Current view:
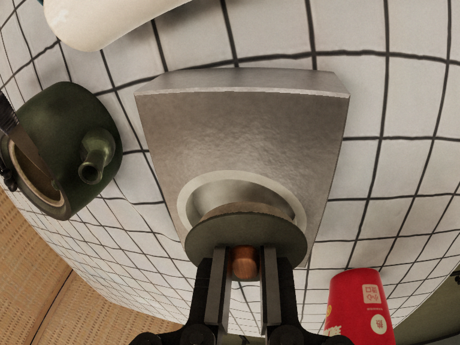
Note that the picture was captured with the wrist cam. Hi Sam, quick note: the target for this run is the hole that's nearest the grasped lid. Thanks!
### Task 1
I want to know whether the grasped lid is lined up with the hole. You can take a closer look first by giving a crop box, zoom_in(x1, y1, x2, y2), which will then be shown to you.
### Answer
zoom_in(130, 85, 390, 345)
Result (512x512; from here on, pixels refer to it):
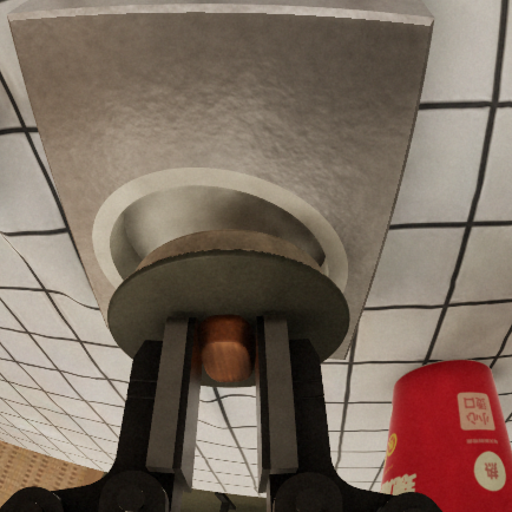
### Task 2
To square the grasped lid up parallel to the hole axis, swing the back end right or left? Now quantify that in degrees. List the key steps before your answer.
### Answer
Leading end at [228, 296]
20 mm back along its center line: [227, 361]
If it were straight, that would be at [214, 360]
The difference has a component of 12.3 px right
At about 4.17 px/mm, that's 12.3 / 4.17 = 2.9 mm
Its back end leans asin(2.9 / 20) = 8° that way, so its leading end points left
Answer: Left, 8°
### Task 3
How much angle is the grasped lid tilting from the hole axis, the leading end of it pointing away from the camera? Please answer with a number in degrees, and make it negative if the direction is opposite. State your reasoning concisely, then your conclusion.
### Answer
If it were straight, the grasped lid would be seen about 54° from end-on
It's seen about 53° from end-on
Its back end leans 54 - 53 = 1° toward the camera, so its leading end points away from the camera
Answer: +1
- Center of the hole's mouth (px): [215, 271]
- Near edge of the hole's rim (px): [231, 189]
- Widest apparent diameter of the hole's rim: 222 px
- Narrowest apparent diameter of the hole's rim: 141 px
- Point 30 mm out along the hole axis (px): [192, 365]
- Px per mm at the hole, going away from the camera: 2.2
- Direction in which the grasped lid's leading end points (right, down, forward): [0.06, -0.61, 0.79]
